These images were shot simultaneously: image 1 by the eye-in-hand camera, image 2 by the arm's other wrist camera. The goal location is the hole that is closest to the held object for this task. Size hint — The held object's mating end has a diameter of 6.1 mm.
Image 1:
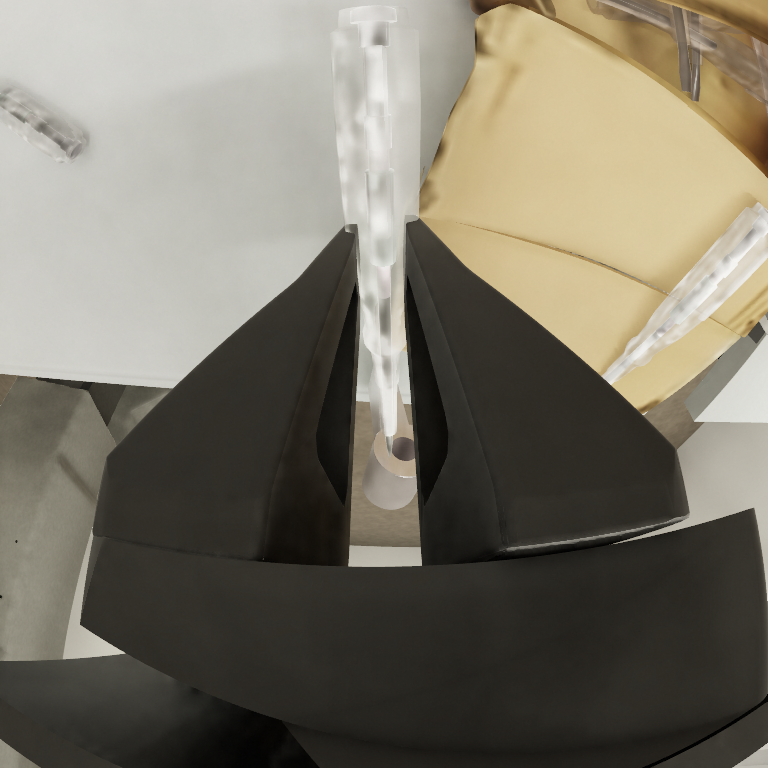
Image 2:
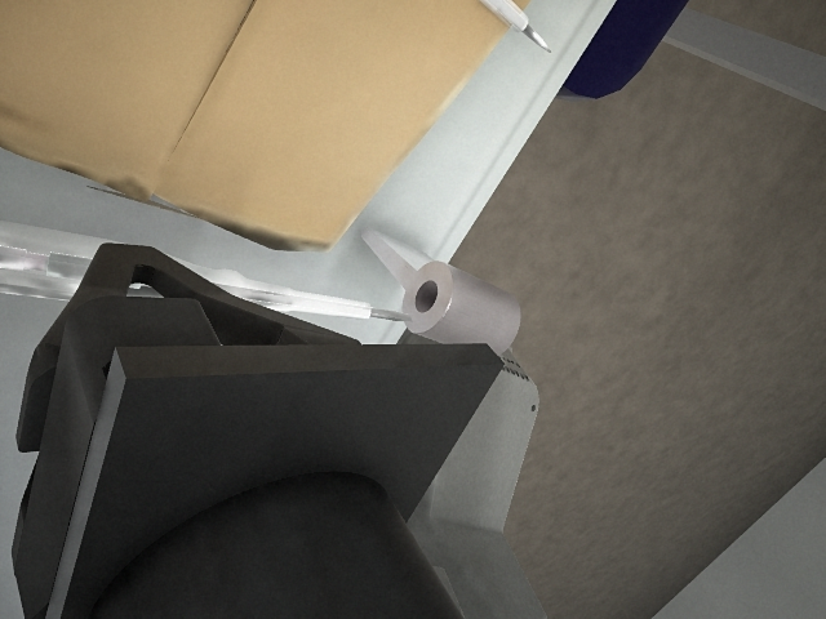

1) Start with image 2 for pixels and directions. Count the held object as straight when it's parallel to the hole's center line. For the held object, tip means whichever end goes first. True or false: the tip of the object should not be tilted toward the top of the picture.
True
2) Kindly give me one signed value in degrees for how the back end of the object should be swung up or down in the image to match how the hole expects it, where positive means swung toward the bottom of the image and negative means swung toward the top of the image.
-11°
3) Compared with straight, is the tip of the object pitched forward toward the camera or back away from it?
The tip is pitched forward toward the camera.
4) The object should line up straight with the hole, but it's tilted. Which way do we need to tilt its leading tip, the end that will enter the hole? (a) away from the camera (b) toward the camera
a
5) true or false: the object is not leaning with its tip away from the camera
true
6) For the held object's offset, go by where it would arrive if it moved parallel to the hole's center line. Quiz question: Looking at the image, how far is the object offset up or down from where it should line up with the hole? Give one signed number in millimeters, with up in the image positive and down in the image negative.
-9.1 mm
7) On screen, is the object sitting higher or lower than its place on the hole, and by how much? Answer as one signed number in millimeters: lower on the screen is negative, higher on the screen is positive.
-9.1 mm
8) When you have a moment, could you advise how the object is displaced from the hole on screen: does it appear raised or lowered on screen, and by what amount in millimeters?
Lowered, 9.1 mm
